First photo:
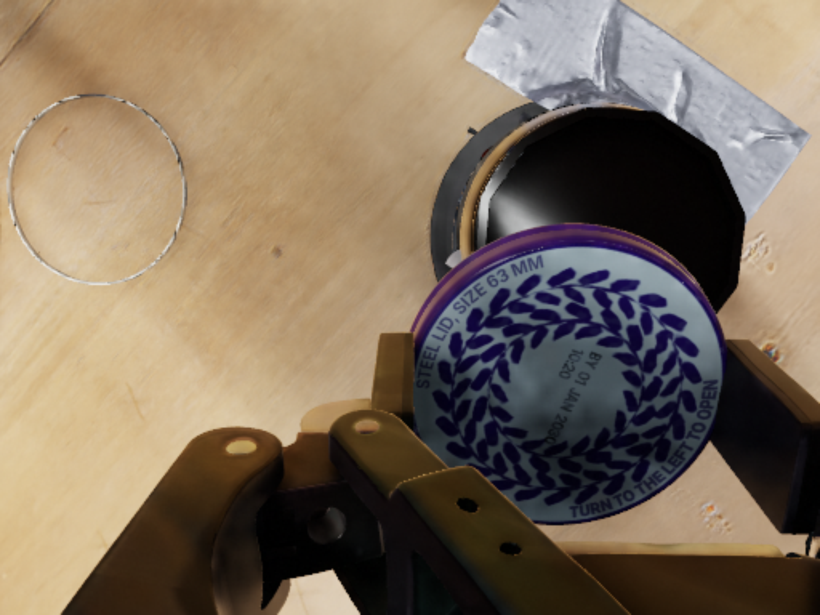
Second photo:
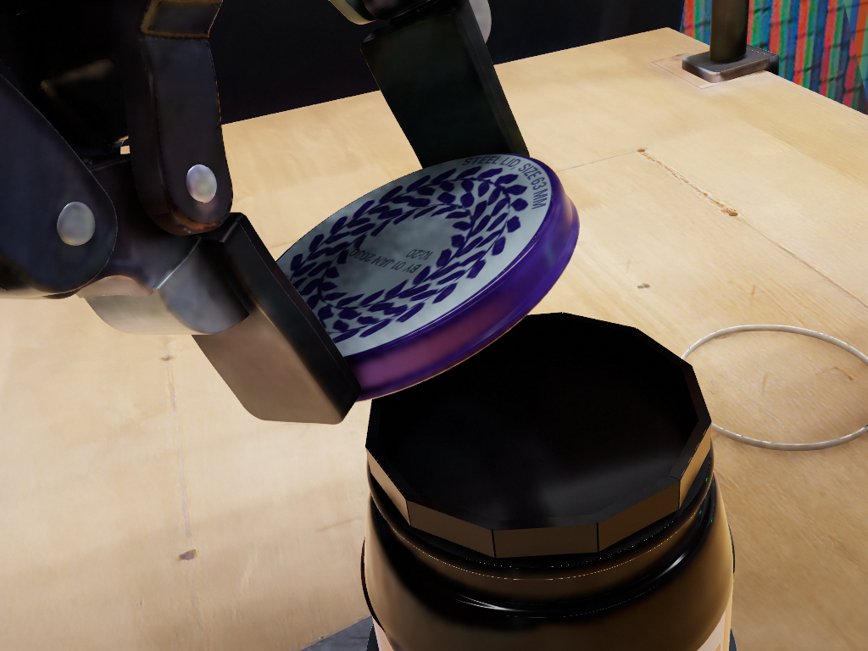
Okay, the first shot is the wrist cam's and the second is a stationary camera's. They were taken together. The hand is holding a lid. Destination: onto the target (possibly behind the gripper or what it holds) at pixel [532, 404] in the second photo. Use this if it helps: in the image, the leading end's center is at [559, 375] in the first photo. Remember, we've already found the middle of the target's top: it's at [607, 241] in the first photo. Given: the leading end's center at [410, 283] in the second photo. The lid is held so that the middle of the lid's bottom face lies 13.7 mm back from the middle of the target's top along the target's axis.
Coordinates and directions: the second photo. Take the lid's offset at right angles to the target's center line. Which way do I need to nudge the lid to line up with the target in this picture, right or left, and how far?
Right, 19 mm
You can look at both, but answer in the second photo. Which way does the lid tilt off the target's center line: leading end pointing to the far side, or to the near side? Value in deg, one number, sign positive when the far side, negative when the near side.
-1.5
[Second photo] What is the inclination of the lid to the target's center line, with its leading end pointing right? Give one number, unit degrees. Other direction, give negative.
17.9
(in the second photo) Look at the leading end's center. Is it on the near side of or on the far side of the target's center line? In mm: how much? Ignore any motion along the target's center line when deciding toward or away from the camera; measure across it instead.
23 mm to the far side
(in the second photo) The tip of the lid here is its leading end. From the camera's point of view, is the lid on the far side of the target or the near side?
The far side
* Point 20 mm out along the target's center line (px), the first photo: [618, 243]
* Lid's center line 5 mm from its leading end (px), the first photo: [564, 386]
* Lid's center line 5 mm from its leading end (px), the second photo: [399, 262]
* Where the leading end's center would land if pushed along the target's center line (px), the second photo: [420, 343]
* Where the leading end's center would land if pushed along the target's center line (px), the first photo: [556, 364]
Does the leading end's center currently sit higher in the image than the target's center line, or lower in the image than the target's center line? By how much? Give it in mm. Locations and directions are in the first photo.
28 mm lower
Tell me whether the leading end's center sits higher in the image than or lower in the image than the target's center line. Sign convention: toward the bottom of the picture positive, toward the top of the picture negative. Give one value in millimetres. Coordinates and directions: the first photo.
28
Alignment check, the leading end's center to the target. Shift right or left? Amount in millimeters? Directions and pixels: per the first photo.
11 mm right
